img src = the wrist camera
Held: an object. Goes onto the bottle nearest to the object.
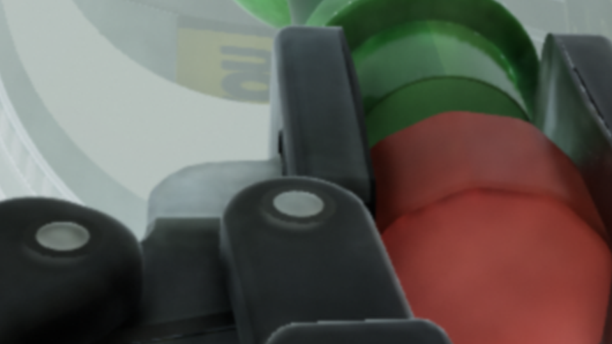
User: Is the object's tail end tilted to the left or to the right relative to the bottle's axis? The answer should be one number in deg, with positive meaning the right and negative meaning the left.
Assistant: 0

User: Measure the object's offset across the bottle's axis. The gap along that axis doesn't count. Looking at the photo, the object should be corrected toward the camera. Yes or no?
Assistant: No

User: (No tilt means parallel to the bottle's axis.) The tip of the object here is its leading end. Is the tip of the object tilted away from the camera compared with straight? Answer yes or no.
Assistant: yes

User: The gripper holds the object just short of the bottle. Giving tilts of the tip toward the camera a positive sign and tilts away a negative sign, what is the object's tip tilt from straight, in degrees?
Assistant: -2°

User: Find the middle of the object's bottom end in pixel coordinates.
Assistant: (460, 219)

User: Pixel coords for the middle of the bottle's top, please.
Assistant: (441, 164)

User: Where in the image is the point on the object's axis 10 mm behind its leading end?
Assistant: (478, 276)

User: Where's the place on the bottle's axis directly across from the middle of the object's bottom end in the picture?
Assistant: (465, 237)

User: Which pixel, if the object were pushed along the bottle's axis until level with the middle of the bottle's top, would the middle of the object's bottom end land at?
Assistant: (436, 147)
